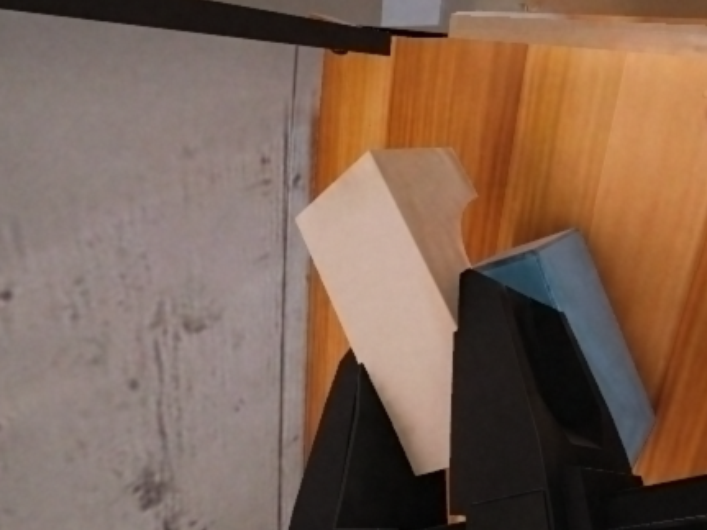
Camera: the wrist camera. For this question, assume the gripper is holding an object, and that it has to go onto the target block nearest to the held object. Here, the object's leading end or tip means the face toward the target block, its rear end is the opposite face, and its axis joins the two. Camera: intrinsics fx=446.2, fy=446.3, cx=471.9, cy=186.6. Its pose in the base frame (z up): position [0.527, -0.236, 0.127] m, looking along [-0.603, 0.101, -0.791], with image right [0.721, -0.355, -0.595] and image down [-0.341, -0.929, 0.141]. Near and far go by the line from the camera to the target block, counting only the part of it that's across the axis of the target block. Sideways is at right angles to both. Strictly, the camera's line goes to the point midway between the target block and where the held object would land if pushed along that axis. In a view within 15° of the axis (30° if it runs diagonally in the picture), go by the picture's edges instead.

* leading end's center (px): (467, 277)
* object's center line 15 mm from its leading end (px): (431, 294)
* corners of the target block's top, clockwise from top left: (453, 274), (534, 248), (627, 486), (529, 479)
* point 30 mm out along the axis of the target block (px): (463, 434)
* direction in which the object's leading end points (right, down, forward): [0.54, -0.09, 0.84]
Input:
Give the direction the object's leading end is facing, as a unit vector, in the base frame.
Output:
[-0.09, -0.02, -1.00]
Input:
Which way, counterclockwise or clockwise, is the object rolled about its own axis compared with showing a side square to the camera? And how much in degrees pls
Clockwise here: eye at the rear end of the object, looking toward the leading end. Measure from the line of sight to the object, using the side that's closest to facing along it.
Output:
counterclockwise, 4 degrees
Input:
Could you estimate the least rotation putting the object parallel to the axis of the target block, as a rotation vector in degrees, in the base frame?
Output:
[1, -5, 0]
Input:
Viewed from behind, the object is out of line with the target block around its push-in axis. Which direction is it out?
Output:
Counterclockwise
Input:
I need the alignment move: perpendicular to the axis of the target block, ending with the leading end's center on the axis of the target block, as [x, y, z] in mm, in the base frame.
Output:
[0.3, -29.6, 0.0]
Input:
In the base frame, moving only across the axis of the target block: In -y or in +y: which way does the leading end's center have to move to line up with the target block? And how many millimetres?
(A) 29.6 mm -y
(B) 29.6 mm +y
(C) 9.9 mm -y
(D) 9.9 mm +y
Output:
A
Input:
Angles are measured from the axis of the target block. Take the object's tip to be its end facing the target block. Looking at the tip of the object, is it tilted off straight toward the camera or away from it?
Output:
Away
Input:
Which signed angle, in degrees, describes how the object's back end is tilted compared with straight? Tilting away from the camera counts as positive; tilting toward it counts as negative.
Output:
-5°
